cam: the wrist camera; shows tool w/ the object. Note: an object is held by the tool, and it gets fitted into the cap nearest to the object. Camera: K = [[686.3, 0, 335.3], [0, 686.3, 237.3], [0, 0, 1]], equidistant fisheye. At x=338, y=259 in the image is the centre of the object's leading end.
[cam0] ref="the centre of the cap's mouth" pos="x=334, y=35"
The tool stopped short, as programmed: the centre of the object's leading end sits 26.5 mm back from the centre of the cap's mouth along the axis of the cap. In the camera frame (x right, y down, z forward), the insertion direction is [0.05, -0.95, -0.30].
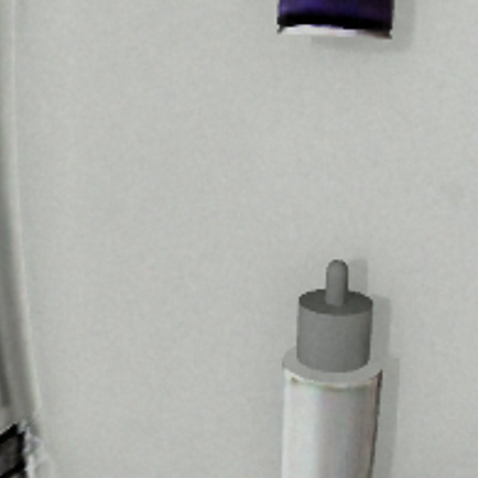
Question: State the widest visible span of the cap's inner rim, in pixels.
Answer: 95
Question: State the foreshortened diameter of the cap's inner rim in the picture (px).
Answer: 1
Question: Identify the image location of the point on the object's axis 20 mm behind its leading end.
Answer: x=330, y=405
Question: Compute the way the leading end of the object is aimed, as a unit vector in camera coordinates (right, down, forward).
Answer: [0.05, -0.96, -0.26]
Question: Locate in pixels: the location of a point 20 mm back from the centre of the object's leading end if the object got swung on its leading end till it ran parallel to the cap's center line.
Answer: x=330, y=402
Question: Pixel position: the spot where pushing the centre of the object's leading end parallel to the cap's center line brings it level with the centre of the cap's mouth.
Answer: x=350, y=36
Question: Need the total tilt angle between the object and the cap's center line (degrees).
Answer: 2
